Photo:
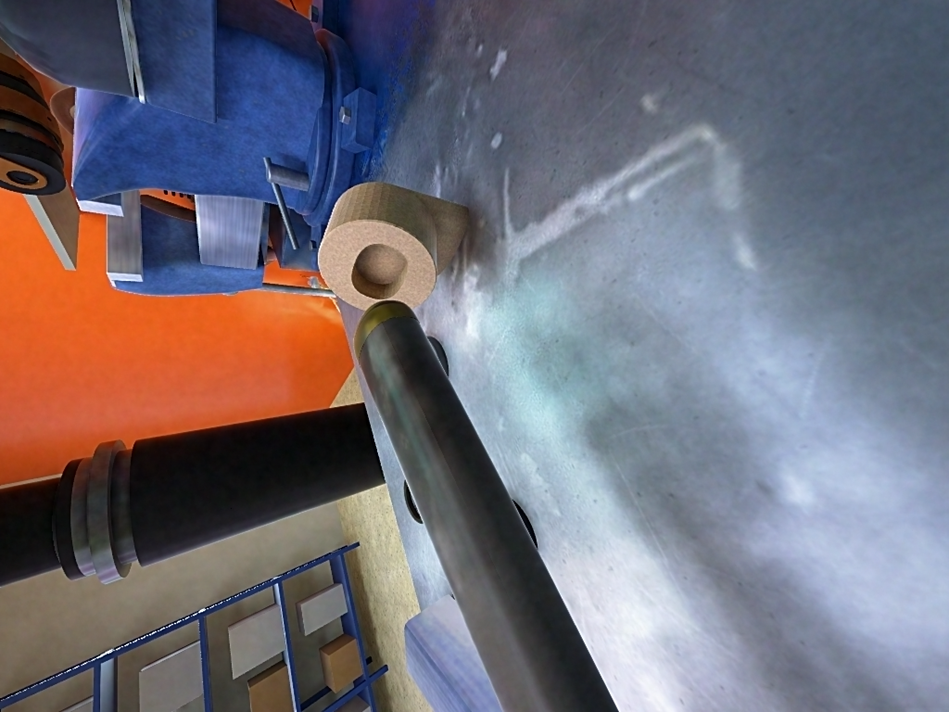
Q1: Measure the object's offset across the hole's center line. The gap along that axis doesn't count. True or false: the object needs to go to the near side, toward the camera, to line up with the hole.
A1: False
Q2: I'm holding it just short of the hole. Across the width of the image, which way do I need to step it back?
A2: To the left.
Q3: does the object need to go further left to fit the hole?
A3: yes
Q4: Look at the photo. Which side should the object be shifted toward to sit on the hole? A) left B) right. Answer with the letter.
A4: A
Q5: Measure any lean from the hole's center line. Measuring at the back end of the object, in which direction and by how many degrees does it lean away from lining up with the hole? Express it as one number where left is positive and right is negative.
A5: -24°
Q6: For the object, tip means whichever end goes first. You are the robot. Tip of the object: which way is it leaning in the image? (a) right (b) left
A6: b
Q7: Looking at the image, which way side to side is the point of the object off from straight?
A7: Left
